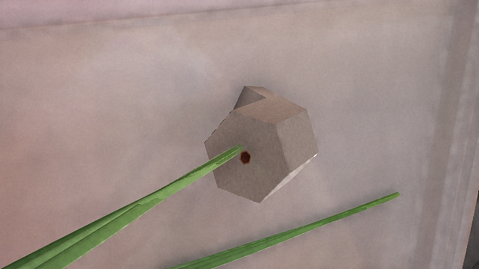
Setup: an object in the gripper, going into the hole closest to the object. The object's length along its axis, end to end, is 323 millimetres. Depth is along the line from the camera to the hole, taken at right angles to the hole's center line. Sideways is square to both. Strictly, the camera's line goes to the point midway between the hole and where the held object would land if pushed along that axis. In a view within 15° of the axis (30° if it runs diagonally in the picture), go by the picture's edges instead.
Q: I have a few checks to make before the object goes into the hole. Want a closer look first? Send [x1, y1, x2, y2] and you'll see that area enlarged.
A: [200, 100, 300, 200]
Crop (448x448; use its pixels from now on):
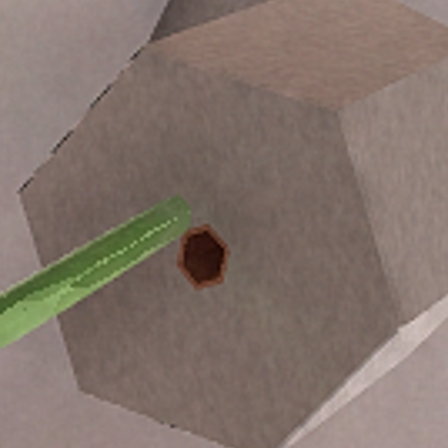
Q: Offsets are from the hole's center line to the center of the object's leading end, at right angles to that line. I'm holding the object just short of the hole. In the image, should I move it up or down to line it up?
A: down
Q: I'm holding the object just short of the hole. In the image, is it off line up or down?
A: up
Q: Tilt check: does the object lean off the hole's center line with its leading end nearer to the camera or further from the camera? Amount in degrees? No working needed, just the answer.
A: further, 6 degrees
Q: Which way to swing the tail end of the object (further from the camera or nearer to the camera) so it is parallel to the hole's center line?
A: further
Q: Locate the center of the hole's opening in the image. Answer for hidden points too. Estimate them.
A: (203, 257)
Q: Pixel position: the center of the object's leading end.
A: (178, 213)
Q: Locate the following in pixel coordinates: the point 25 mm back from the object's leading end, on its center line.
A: (67, 276)
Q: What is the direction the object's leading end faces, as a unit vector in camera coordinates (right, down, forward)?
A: [0.35, -0.18, 0.92]
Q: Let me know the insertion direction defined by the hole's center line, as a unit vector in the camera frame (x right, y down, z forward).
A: [0.44, -0.20, 0.87]
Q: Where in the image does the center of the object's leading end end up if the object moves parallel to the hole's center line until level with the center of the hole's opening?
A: (182, 211)
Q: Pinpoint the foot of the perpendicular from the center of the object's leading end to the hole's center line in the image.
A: (198, 259)
